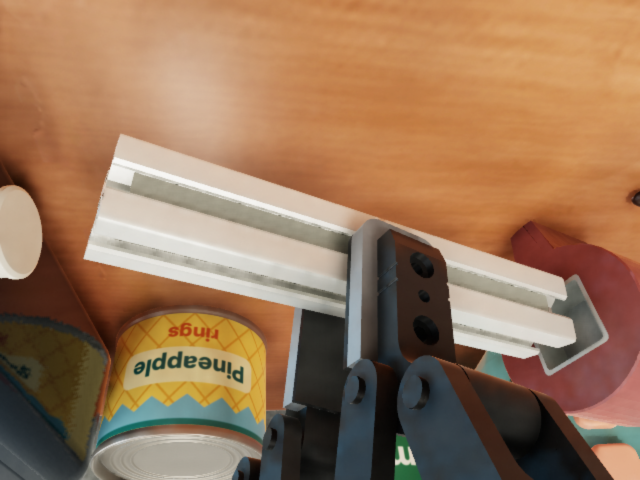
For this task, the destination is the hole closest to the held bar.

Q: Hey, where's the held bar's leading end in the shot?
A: (541, 318)

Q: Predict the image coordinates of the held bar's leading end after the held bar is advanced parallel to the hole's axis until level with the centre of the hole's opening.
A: (567, 326)

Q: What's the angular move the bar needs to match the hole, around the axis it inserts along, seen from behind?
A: 13.9 degrees counterclockwise

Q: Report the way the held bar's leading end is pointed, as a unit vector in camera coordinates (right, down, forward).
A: [0.88, 0.25, 0.41]

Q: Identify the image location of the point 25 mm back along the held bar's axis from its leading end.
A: (481, 302)

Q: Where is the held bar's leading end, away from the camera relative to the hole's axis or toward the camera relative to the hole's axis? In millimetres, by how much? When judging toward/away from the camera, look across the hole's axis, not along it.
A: 2.1 mm toward

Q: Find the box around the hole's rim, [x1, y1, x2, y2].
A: [525, 278, 604, 371]

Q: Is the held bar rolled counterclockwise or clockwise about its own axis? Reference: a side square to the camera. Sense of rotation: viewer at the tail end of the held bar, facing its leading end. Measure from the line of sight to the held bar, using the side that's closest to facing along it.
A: Counterclockwise

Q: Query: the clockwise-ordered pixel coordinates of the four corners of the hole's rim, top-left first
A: (525, 314), (575, 278), (604, 337), (548, 371)

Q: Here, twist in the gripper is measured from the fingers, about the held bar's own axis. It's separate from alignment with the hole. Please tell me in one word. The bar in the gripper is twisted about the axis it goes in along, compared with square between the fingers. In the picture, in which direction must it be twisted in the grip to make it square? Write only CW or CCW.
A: CCW

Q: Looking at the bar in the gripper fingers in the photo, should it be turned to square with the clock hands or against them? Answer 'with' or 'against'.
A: against

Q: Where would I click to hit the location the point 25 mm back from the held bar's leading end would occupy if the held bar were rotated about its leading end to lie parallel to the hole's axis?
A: (481, 300)
